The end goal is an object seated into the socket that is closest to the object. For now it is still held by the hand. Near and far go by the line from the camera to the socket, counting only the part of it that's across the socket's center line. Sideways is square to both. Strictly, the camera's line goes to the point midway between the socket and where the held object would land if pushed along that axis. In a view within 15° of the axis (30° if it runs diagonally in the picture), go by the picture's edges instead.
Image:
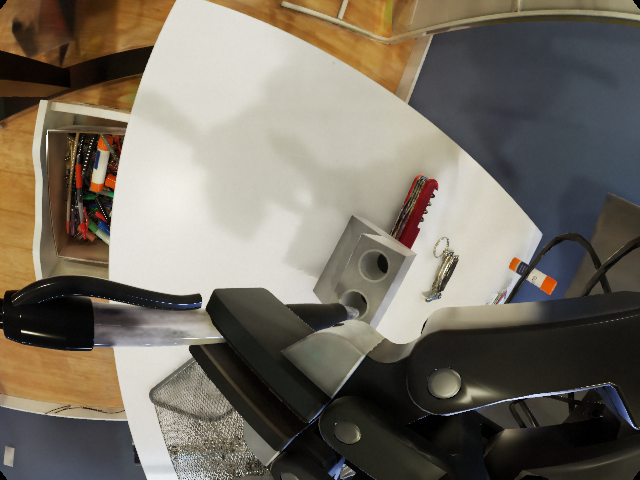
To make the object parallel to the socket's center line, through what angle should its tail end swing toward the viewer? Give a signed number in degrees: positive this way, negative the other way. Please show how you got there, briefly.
Leading end at (355, 312)
50 mm back along its center line: (294, 319)
If it were straight, that would be at (306, 343)
The difference has a component of 0.5 px away from the viewer
At about 2.28 px/mm, that's 0.5 / 2.28 = 0.2 mm
Its tail end leans asin(0.2 / 50) = 0° that way
Final answer: 0
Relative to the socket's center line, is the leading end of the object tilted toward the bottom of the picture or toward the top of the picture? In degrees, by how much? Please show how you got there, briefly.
Leading end at (355, 312)
50 mm back along its center line: (294, 319)
If it were straight, that would be at (306, 343)
The difference has a component of 26.7 px toward the top of the picture
At about 2.8 px/mm, that's 26.7 / 2.8 = 9.5 mm
Its tail end leans asin(9.5 / 50) = 11° that way, so its leading end points toward the bottom of the picture
Final answer: Down, 11°
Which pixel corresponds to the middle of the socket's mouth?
(353, 305)
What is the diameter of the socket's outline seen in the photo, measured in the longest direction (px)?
28 px
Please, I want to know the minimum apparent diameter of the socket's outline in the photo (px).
26 px
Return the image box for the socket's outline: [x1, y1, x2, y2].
[340, 291, 367, 318]
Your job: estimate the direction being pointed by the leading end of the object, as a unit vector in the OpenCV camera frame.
[0.55, 0.18, 0.82]
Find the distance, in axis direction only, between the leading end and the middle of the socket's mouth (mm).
0.6 mm
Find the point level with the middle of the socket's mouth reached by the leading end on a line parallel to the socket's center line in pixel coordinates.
(355, 312)
